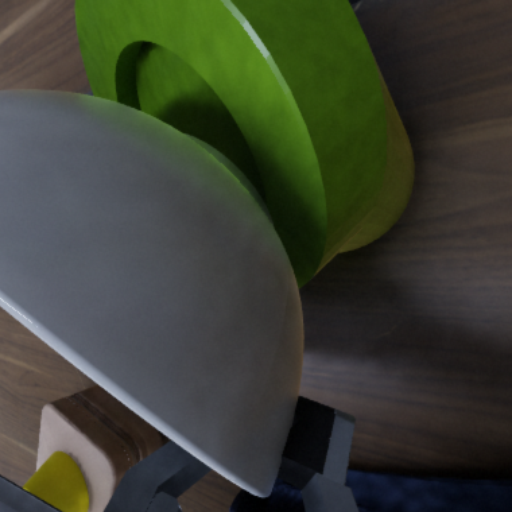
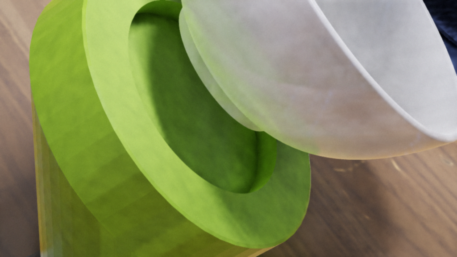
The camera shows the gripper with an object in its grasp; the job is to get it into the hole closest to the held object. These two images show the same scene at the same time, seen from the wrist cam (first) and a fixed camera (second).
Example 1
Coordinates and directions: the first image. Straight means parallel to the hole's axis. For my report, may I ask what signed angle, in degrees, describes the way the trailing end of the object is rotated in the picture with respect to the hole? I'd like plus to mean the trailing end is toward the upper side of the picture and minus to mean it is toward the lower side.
-8°

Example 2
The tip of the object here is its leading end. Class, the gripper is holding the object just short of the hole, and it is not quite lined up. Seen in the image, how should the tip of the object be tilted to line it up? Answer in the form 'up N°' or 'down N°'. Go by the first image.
down 8°

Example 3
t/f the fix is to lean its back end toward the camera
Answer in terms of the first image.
false

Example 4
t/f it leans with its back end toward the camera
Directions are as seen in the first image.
true

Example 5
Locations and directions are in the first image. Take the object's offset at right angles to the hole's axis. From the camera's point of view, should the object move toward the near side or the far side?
Toward the far side.

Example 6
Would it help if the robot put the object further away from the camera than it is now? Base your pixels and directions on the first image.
Yes

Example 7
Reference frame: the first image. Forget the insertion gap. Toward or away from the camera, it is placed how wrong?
Too much toward the camera

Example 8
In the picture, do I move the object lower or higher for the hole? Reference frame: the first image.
Move it higher in the picture.

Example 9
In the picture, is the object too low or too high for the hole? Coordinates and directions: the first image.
It's too low in the picture.

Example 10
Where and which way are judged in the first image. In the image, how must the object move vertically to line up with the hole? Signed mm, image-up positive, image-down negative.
+15.8 mm
